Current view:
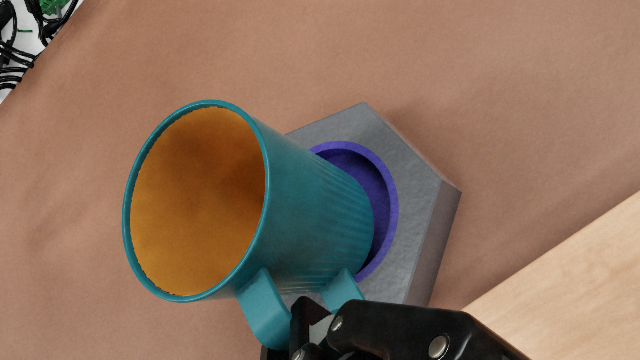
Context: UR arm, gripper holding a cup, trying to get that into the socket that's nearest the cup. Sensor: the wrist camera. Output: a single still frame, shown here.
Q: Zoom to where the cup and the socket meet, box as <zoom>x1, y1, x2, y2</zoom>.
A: <zoom>150, 50, 460, 360</zoom>
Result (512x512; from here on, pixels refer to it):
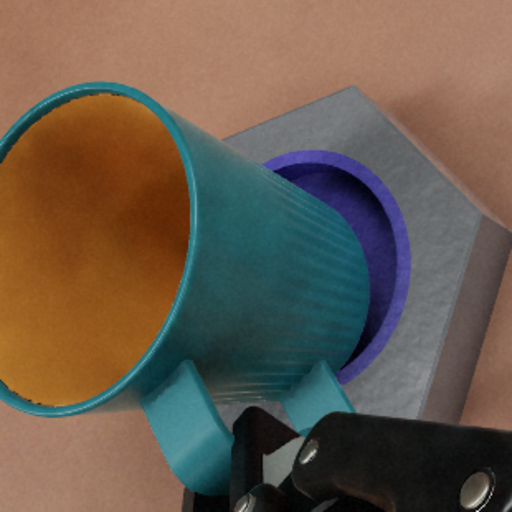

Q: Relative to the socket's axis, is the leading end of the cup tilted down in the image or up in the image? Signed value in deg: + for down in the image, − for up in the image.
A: 0

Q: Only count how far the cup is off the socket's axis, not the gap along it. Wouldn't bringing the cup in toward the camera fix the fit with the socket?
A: Yes

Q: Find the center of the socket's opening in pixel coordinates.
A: (294, 270)

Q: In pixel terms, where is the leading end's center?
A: (279, 295)

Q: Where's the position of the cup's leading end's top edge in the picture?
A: (306, 198)

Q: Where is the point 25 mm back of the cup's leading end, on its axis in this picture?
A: (236, 285)

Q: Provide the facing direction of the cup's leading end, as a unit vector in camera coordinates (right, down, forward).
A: [0.53, 0.21, 0.82]

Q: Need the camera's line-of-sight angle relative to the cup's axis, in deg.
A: 33

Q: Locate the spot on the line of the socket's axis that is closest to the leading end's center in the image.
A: (294, 270)

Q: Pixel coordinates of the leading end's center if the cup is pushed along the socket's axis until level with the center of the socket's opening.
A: (279, 296)
